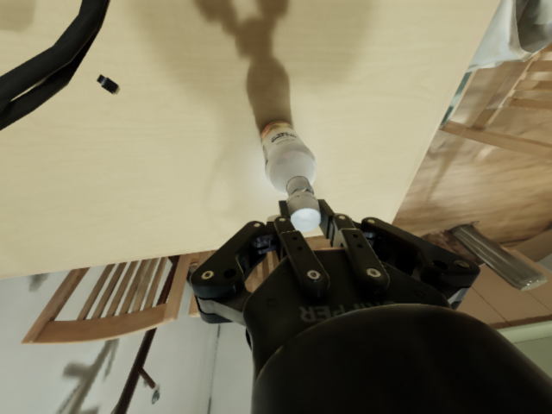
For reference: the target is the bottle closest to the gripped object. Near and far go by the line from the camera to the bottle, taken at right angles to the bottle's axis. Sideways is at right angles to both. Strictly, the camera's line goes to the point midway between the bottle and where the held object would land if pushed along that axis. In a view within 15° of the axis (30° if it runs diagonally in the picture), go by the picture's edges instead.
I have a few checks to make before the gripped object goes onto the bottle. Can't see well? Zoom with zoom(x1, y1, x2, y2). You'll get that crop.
zoom(240, 160, 340, 260)
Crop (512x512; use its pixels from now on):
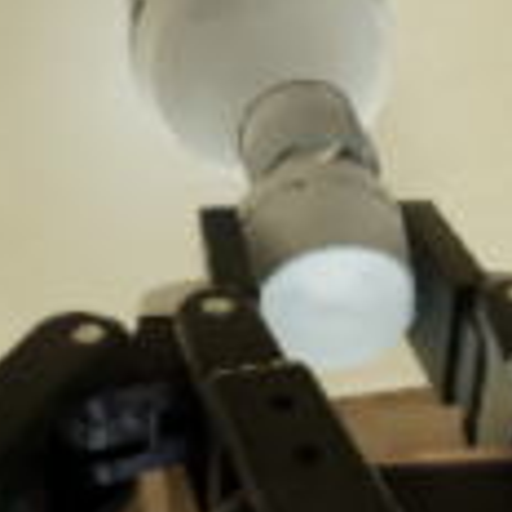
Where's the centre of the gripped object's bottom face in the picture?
(313, 229)
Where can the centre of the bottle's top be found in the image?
(319, 189)
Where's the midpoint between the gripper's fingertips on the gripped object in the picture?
(312, 250)
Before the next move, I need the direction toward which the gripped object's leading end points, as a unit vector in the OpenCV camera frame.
[-0.04, -0.62, 0.78]
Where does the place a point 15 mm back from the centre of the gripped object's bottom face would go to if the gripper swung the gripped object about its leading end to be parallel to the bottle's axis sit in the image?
(332, 280)
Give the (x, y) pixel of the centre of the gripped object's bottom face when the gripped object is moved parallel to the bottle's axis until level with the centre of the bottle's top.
(300, 194)
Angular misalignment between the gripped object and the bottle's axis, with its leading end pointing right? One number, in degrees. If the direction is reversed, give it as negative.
4
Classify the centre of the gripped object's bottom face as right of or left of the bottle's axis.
Left
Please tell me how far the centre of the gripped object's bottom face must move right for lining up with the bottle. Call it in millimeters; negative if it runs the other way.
4
